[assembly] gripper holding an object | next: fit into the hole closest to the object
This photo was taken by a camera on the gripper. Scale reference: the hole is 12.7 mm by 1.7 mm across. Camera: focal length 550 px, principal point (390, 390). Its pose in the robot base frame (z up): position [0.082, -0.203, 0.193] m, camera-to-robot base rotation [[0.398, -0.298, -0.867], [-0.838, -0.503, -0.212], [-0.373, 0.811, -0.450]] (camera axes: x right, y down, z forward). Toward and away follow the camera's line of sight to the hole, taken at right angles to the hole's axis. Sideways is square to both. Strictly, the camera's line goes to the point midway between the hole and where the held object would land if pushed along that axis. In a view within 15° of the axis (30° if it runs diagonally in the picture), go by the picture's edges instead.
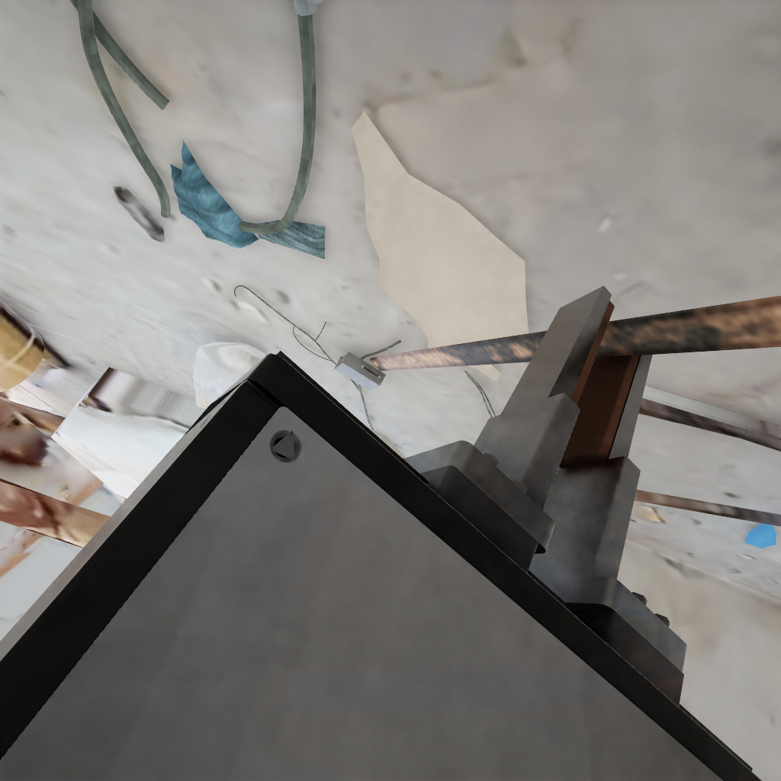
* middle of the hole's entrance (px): (371, 371)
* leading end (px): (373, 364)
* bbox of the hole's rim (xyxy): [362, 366, 379, 377]
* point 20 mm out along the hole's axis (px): (379, 367)
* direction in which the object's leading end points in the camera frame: [-0.31, -0.02, 0.95]
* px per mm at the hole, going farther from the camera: 1.4
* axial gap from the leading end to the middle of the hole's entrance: 2.9 mm
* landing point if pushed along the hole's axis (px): (372, 364)
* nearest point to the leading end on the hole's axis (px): (372, 371)
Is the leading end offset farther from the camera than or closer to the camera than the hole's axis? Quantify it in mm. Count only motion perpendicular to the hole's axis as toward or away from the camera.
farther, 3.5 mm
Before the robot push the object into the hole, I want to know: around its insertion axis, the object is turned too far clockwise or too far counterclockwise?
Too far clockwise
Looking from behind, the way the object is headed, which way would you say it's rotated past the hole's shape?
Clockwise.
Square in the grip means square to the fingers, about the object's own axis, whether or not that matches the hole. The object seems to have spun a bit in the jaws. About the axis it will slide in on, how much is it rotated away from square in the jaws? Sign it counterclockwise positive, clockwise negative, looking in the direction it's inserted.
-6°
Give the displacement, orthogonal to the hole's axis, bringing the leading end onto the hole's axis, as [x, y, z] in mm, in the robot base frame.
[-1.1, -1.4, 4.8]
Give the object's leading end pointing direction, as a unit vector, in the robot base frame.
[-0.94, 0.07, -0.32]
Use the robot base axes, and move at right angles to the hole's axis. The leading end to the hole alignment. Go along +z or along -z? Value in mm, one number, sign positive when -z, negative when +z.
-4.8
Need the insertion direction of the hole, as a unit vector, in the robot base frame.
[-0.98, 0.00, -0.22]
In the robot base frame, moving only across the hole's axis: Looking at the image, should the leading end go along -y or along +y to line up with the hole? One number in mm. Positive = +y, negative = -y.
-1.4
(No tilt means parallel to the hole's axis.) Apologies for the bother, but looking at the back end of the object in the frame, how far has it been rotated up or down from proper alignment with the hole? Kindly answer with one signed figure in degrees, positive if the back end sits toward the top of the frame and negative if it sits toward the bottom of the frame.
-7°
